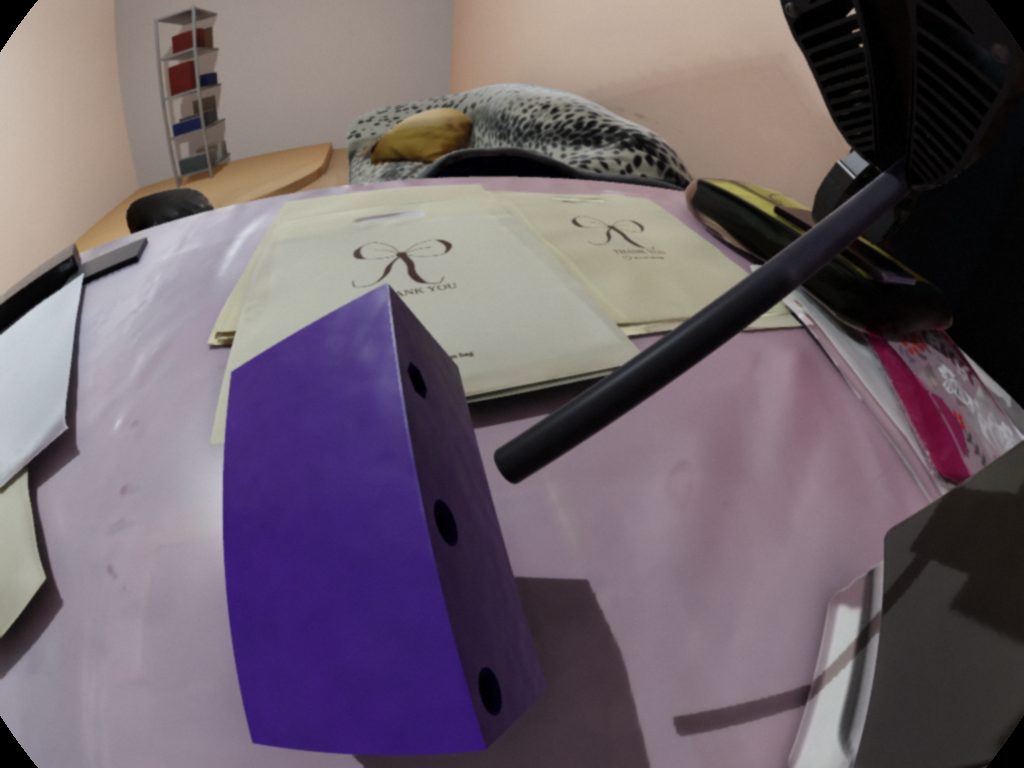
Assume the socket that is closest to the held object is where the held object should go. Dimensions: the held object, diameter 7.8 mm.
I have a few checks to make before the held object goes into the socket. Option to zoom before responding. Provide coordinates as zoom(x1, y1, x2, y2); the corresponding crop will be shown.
zoom(430, 320, 720, 610)
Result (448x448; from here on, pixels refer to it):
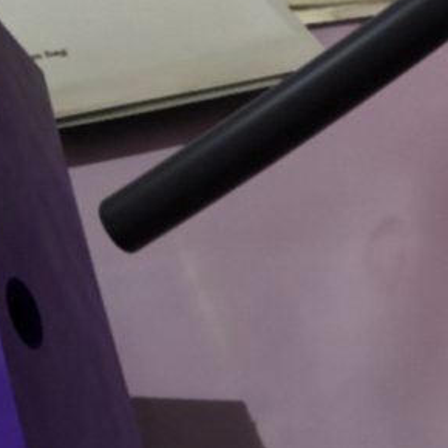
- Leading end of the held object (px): x=113, y=230
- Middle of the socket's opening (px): x=25, y=313
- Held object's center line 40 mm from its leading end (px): x=378, y=52
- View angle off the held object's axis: 73°
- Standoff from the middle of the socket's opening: 13 mm
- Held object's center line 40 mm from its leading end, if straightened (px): x=404, y=113
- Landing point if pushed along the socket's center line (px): x=24, y=261

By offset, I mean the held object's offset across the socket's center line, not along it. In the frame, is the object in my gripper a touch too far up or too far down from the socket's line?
up

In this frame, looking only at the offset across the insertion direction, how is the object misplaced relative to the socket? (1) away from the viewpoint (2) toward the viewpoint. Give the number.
1

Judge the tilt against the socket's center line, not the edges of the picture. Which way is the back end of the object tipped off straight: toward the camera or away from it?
The back end is tipped toward the camera.

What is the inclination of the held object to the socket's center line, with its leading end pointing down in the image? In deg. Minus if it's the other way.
12

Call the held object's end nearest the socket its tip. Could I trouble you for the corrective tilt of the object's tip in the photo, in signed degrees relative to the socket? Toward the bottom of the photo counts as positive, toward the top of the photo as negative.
-12°
